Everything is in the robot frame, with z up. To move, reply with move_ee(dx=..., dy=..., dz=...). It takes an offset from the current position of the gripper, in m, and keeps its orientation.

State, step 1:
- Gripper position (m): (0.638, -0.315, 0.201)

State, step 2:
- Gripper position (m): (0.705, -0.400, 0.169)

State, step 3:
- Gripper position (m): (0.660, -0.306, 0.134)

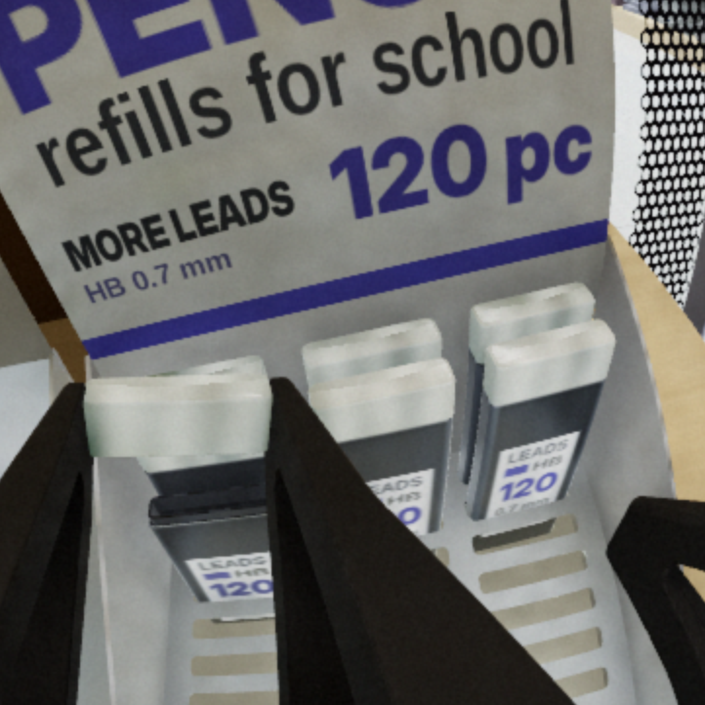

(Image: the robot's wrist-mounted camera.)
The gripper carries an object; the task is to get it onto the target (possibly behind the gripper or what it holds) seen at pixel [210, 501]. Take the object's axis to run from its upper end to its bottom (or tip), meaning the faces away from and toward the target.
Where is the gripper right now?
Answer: (0.660, -0.306, 0.134)
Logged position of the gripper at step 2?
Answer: (0.705, -0.400, 0.169)
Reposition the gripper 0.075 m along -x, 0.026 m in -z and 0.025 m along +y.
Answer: move_ee(dx=-0.075, dy=0.025, dz=-0.026)
